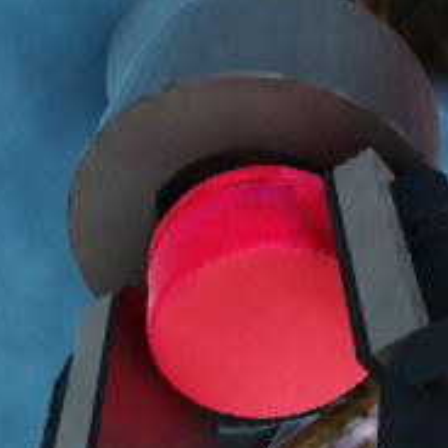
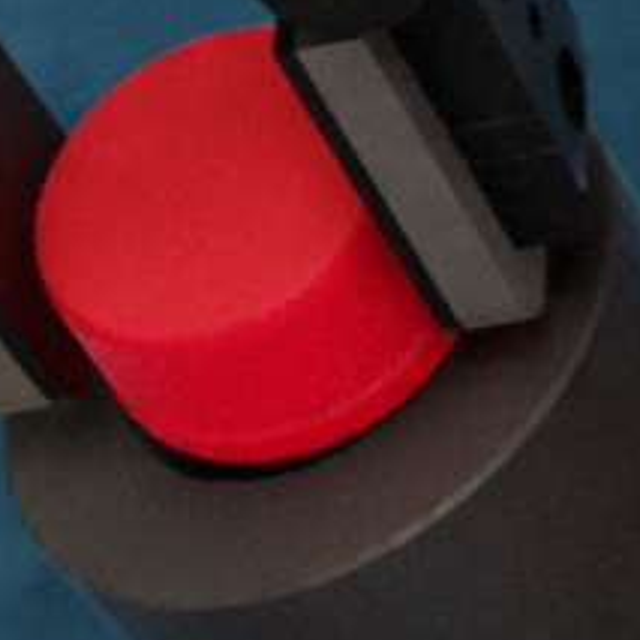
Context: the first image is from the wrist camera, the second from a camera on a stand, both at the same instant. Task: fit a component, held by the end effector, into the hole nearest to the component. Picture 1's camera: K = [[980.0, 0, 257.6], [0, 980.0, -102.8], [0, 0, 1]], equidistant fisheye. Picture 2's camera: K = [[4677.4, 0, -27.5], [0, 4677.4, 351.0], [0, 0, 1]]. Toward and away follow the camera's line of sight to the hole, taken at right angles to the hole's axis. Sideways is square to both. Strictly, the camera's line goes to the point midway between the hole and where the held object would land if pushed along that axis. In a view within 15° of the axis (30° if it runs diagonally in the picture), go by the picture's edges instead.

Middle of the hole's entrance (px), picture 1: [256, 247]
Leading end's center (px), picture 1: [264, 261]
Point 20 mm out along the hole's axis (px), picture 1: [238, 340]
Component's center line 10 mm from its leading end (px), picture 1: [269, 307]
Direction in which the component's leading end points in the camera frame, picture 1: [-0.05, -0.27, 0.96]
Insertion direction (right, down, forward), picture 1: [0.10, -0.26, 0.96]
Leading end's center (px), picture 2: [293, 296]
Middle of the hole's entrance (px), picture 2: [298, 317]
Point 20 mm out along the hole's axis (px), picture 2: [175, 159]
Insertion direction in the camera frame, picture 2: [0.51, 0.60, 0.62]
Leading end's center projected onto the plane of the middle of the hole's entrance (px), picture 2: [312, 321]
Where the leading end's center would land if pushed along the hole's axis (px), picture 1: [267, 247]
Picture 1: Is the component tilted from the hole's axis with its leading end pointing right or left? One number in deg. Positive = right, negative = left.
-8.7
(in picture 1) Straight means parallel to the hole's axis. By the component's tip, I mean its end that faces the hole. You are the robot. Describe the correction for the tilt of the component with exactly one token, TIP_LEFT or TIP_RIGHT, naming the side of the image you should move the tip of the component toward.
TIP_RIGHT
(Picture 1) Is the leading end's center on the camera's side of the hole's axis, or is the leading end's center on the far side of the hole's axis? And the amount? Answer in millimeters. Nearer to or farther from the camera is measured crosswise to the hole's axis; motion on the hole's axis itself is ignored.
0.3 mm to the camera's side
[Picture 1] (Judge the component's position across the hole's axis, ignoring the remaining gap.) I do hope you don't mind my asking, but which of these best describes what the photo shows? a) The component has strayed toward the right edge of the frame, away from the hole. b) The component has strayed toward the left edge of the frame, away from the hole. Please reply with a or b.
a
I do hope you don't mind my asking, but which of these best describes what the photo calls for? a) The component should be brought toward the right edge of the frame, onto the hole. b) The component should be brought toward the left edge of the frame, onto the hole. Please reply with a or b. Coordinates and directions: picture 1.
b
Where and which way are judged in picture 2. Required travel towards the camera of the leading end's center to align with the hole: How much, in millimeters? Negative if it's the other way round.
-1.4
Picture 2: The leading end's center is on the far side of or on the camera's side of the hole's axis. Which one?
Camera's side
